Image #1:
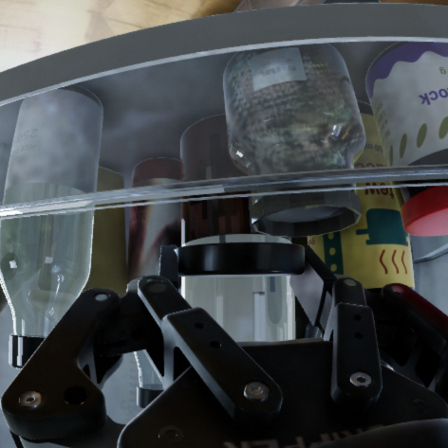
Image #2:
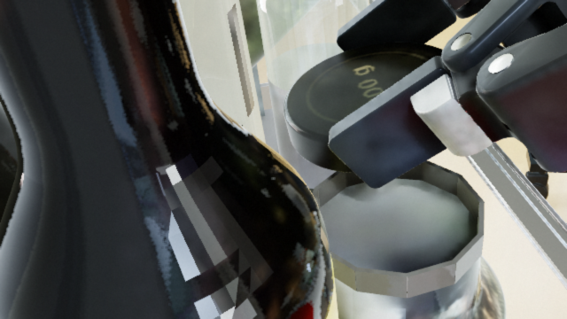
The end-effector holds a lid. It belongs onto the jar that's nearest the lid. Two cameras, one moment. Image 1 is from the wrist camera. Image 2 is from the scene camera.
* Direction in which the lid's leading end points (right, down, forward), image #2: [0.25, 0.78, 0.57]
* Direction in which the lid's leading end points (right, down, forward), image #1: [0.01, -0.99, 0.12]
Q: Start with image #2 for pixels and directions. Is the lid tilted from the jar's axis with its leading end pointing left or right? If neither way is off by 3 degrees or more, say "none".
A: Right
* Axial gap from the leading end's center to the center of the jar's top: 11.8 mm
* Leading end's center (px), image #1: (238, 249)
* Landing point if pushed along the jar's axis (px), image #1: (238, 223)
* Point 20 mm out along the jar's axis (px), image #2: (391, 153)
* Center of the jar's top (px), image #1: (306, 223)
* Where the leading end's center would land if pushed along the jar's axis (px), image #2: (378, 145)
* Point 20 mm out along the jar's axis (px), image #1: (309, 266)
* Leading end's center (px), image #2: (377, 116)
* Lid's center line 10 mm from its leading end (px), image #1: (239, 271)
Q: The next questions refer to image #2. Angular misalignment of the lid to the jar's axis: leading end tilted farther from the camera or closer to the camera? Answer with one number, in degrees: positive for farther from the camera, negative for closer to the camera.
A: +1.3
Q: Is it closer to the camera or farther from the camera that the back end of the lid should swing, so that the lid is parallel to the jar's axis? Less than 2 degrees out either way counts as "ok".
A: ok
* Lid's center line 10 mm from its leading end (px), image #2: (372, 90)
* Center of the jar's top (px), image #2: (392, 208)
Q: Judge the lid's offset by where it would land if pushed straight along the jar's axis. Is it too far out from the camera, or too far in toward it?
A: Too far out from the camera, 32.3 mm.
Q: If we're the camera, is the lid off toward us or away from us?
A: away from us
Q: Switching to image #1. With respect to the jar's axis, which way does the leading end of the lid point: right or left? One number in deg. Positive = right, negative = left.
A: +1.0
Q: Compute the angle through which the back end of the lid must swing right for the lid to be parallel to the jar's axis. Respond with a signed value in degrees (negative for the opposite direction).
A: +1.0
